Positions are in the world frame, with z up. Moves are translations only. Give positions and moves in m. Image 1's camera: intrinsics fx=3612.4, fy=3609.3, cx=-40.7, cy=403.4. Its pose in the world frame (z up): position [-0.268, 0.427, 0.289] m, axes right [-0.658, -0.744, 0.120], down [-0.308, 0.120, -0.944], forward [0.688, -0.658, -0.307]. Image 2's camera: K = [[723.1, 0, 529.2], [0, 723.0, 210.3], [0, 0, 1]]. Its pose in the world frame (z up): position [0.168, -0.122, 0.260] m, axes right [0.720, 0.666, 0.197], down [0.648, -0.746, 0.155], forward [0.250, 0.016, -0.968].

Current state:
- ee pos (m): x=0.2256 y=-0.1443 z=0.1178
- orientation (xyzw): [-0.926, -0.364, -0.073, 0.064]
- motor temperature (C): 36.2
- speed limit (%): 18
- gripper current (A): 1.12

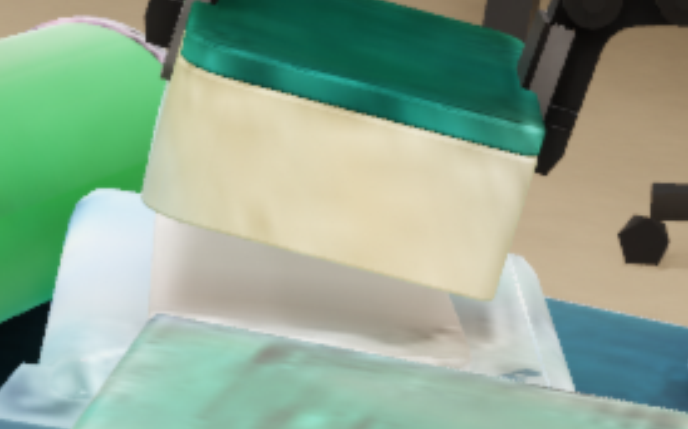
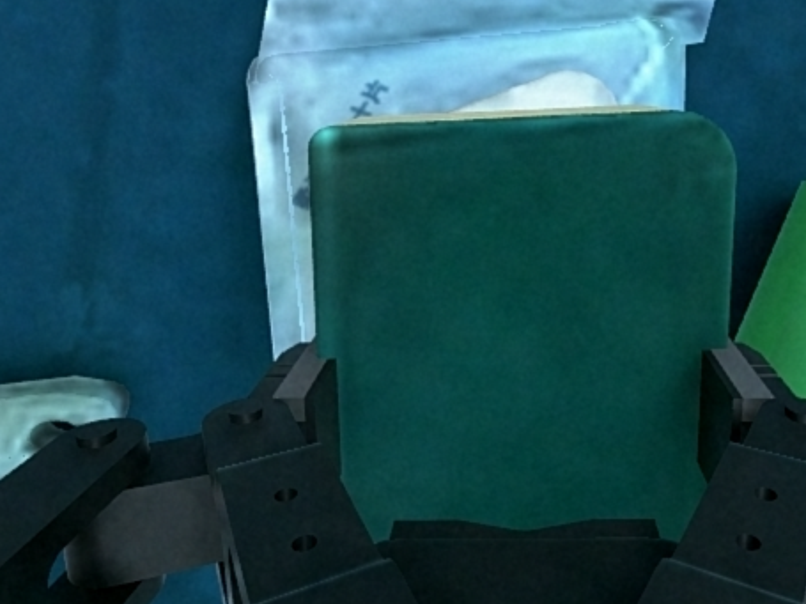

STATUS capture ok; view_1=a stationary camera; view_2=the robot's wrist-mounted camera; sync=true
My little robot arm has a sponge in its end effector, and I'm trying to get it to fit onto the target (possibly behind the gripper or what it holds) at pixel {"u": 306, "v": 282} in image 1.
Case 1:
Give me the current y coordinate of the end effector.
-0.1443 m

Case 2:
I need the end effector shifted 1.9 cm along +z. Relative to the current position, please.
x=0.0000 y=0.0000 z=0.0190
